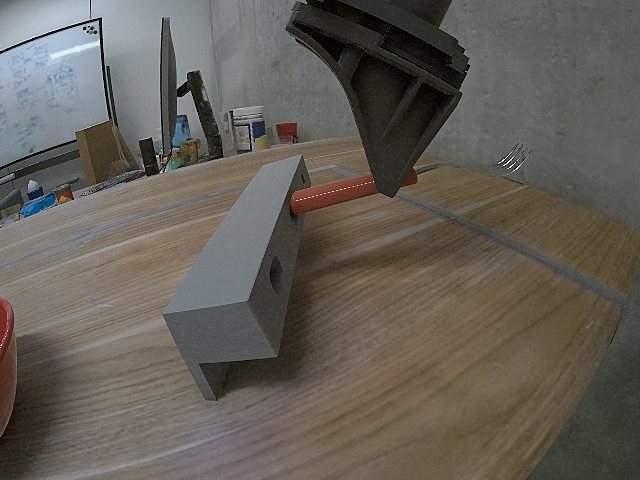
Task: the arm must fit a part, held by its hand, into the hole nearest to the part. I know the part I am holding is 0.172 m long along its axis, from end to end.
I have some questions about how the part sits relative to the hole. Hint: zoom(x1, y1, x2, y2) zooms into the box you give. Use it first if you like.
zoom(270, 130, 410, 270)
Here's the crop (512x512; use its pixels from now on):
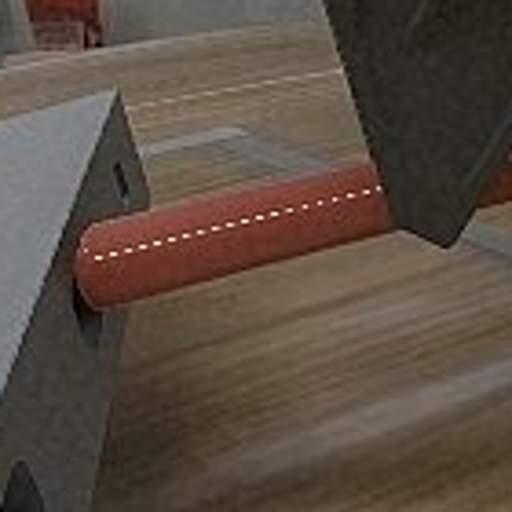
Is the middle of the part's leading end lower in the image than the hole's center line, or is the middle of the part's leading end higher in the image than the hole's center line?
higher
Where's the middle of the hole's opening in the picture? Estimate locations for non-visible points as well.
[87, 305]
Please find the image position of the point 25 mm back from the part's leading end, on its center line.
[209, 240]
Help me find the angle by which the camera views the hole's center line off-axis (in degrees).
77
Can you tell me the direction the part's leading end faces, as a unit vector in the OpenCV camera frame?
[-0.96, 0.21, 0.17]
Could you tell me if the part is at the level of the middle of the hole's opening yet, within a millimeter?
yes
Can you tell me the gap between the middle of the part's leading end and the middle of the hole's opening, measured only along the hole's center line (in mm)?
0.5
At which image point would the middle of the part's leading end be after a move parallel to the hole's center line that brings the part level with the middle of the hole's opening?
[79, 271]
